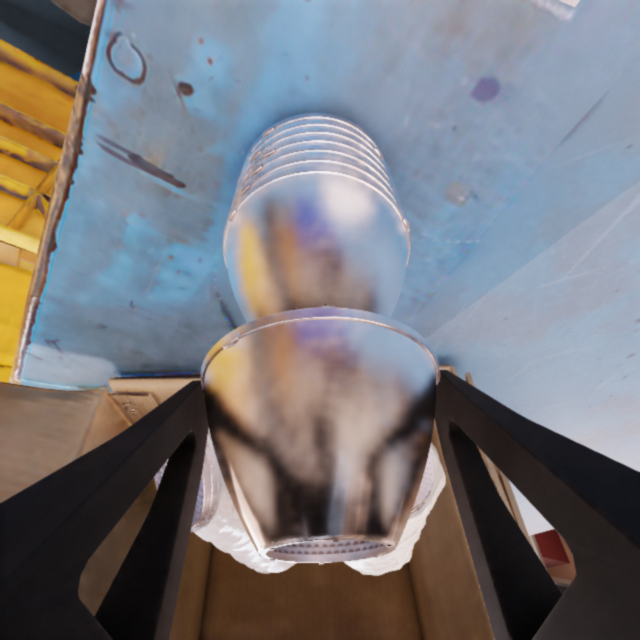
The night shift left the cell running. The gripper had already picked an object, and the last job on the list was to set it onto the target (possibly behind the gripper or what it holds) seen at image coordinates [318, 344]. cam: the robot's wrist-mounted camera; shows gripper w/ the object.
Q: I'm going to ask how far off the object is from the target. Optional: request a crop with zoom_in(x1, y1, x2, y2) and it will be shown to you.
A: zoom_in(170, 210, 540, 580)
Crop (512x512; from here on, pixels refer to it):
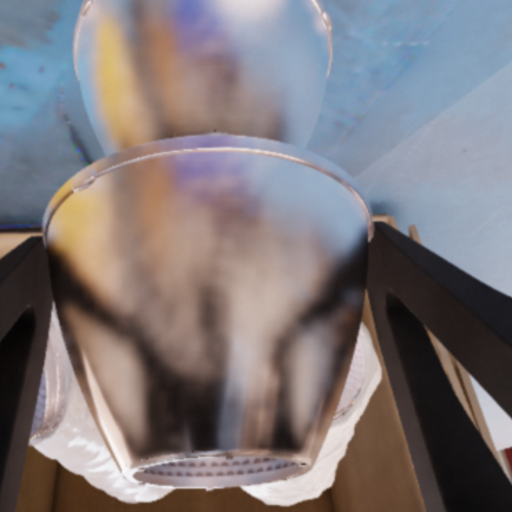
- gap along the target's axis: 8 mm
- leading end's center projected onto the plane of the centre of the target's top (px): (207, 213)
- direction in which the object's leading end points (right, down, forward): [-0.04, -0.76, 0.64]
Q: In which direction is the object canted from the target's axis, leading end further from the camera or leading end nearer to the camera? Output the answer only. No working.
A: nearer
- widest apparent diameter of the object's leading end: 328 px
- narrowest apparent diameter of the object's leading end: 173 px
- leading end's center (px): (208, 240)
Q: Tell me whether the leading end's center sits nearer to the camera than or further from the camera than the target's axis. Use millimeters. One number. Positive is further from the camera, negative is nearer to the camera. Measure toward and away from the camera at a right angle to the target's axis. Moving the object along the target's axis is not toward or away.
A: 10
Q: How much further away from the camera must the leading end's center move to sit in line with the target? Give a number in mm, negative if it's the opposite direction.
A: -10
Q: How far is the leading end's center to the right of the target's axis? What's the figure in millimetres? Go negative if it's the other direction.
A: 0
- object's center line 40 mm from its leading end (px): (216, 441)
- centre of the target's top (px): (205, 185)
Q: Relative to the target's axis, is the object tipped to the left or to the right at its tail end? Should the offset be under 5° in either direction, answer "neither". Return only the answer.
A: neither
